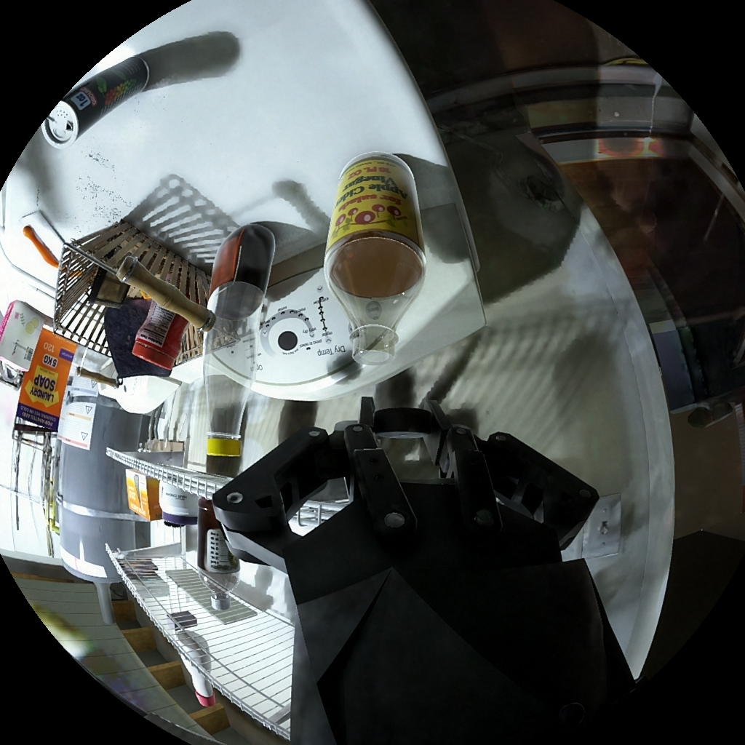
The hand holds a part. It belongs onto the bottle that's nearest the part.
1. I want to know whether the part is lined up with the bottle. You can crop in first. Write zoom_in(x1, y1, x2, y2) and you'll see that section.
zoom_in(340, 340, 500, 500)
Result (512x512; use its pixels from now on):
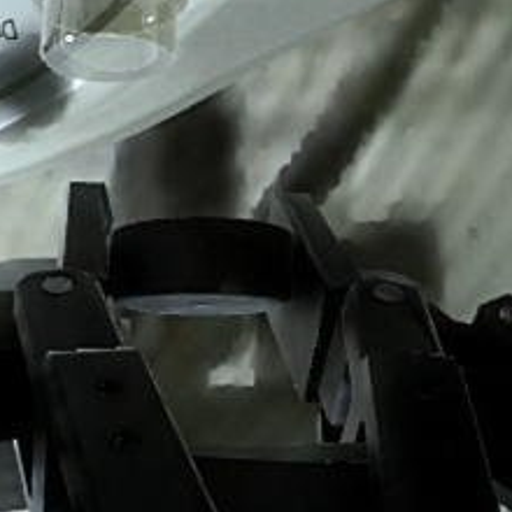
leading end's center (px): (201, 236)
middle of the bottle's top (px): (108, 60)
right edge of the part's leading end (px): (291, 237)
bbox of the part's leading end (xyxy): [111, 215, 292, 252]
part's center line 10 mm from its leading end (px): (200, 295)
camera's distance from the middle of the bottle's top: 16.4 cm
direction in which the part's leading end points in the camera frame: [0.04, -0.94, 0.34]
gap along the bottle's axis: 32.7 mm
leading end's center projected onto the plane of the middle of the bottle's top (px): (198, 54)

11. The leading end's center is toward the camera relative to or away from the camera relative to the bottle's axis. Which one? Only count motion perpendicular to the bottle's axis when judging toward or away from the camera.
toward

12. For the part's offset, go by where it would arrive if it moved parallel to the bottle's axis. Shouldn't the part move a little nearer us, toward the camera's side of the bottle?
No

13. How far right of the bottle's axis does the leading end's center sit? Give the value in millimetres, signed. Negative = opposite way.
16.1

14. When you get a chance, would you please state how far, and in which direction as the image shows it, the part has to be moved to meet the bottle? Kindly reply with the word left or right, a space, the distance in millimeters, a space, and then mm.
left 16.1 mm
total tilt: 1.3°
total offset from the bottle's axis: 16.3 mm
